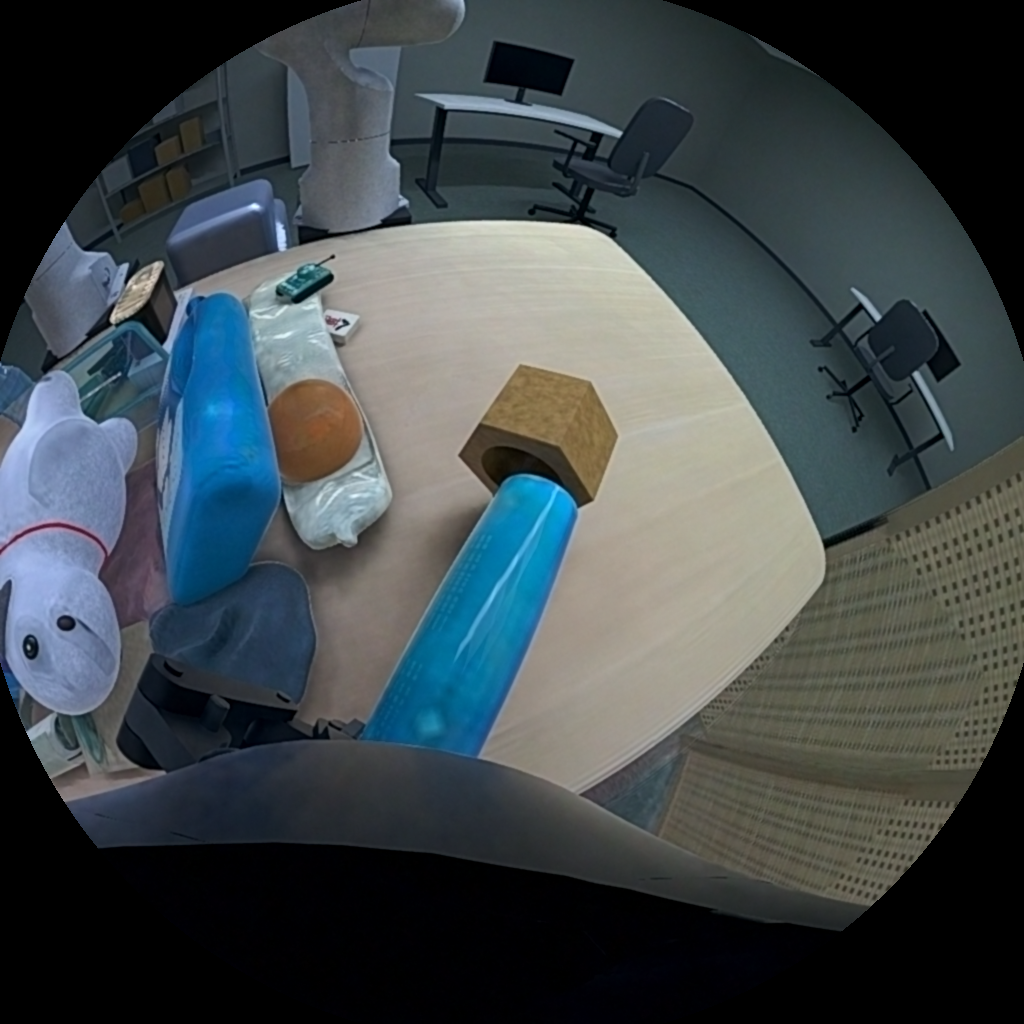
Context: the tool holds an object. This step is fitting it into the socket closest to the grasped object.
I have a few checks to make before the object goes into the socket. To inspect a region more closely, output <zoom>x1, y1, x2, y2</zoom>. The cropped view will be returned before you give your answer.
<zoom>310, 370, 780, 840</zoom>
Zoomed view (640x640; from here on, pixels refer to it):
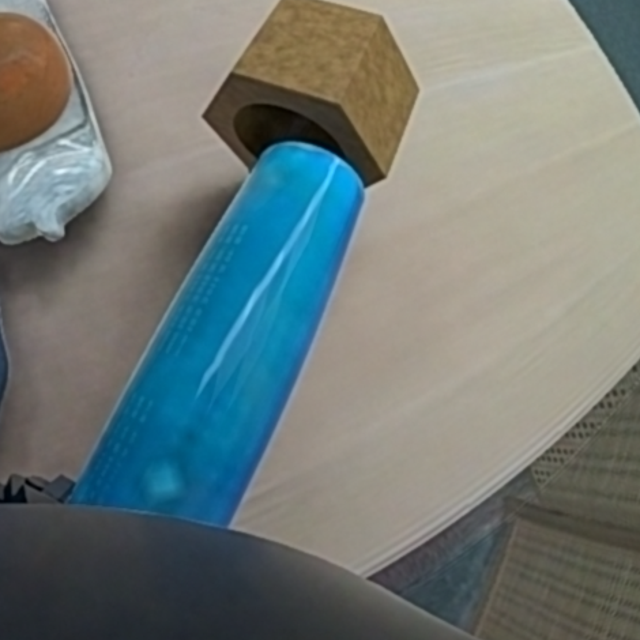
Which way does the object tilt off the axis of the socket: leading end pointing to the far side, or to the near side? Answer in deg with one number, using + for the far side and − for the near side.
7
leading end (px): (312, 180)
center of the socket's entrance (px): (288, 146)
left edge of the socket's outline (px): (233, 118)
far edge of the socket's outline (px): (277, 171)
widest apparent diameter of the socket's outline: 125 px
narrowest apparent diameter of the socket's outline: 62 px
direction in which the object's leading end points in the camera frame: [0.40, -0.76, 0.52]
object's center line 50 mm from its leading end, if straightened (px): (255, 296)
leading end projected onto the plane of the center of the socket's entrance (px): (321, 161)
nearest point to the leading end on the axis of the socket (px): (278, 164)
